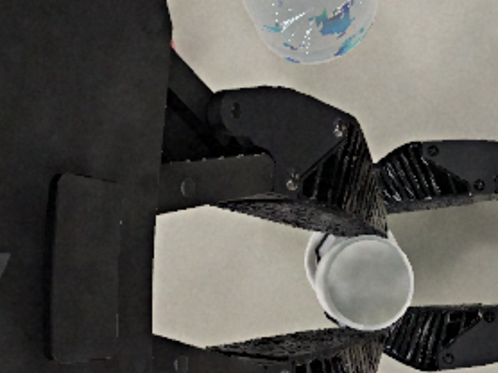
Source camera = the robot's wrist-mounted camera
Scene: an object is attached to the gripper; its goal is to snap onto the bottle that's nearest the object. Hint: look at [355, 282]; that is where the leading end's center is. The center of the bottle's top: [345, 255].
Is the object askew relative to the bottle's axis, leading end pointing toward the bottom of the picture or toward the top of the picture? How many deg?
1 degree up
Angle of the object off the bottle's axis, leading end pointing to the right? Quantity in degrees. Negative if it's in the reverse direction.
-11
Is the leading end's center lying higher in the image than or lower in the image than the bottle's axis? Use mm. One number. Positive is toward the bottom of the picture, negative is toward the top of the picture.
+9.1
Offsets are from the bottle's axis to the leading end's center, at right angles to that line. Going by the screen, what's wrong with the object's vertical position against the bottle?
It's low
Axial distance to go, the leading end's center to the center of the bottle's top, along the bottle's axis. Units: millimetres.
Can't tell exactly when looking along the axis: probably 4 to 28 mm. A side view would help.
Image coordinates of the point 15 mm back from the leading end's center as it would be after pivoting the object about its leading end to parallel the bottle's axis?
[353, 281]
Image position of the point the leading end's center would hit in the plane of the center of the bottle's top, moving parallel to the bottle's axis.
[357, 282]
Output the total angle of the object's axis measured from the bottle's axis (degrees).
11
